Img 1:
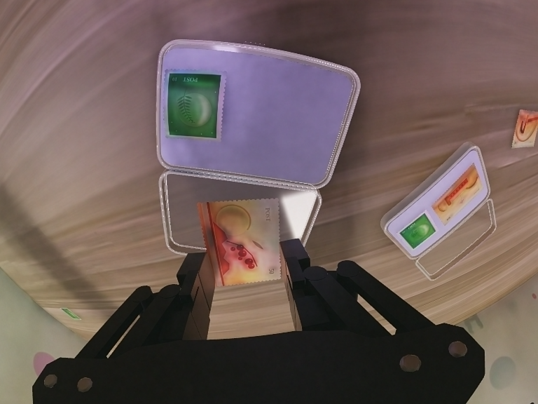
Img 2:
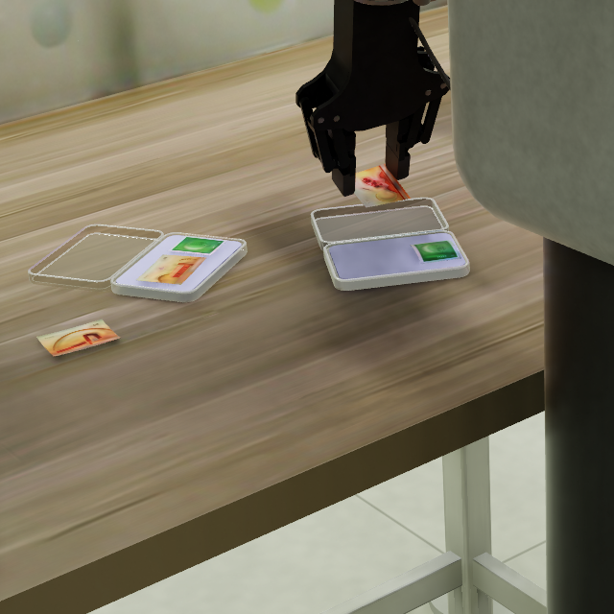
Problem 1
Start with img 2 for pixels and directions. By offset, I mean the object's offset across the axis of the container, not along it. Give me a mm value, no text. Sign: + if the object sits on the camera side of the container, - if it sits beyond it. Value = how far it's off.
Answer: -12.9
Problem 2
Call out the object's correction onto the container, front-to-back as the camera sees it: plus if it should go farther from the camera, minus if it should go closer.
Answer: -12.9 mm
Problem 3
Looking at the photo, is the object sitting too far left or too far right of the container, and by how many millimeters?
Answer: Too far left, 5.1 mm
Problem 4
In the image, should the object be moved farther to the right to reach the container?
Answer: Yes
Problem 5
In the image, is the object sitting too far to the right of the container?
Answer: No
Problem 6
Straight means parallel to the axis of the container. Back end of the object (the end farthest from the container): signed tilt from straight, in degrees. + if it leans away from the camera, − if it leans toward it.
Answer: -13°
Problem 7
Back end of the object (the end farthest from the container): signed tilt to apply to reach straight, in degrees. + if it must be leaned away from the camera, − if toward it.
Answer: 13°
